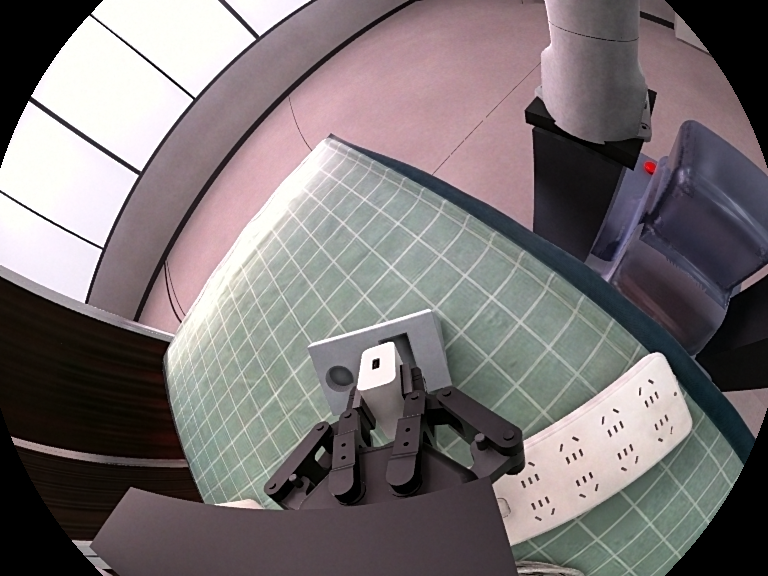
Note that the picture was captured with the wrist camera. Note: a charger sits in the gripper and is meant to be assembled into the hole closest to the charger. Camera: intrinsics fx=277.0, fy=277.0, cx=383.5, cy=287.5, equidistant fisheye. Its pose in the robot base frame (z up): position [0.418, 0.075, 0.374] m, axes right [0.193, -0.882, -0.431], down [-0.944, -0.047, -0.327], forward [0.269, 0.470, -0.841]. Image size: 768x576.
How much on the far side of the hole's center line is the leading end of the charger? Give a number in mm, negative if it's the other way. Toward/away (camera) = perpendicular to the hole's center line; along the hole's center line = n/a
-1.2
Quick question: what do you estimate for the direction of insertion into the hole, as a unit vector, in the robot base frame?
[0.30, 0.44, -0.85]
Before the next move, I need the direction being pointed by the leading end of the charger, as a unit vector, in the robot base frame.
[0.55, 0.45, -0.70]
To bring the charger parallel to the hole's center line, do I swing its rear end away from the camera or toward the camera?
toward
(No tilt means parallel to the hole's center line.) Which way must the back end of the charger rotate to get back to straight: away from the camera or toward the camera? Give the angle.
Toward the camera, 17°
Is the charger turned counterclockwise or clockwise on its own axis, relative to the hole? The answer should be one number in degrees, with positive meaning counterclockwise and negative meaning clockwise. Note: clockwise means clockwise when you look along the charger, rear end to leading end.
4
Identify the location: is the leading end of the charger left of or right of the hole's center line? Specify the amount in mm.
left, 8.8 mm
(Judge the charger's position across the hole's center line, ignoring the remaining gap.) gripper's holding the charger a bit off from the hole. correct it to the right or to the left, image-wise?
to the right
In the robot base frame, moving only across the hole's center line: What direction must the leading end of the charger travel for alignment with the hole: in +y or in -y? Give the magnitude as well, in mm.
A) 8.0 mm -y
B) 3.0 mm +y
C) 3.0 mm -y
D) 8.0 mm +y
A
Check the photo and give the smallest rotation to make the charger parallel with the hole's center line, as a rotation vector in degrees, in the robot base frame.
[-4, 15, 6]
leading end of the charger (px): x=389, y=370
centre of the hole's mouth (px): x=400, y=362
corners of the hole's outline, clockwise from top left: x=377, y=340, x=406, y=332, x=422, y=383, x=394, y=391
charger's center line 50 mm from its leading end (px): x=390, y=413
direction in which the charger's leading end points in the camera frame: [0.01, -0.31, 0.95]
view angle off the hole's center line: 17°
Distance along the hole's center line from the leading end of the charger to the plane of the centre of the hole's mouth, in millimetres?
Can't tell exactly from this far: roughly 7 to 32 mm. A closer look would settle it.
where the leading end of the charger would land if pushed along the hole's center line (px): x=390, y=361
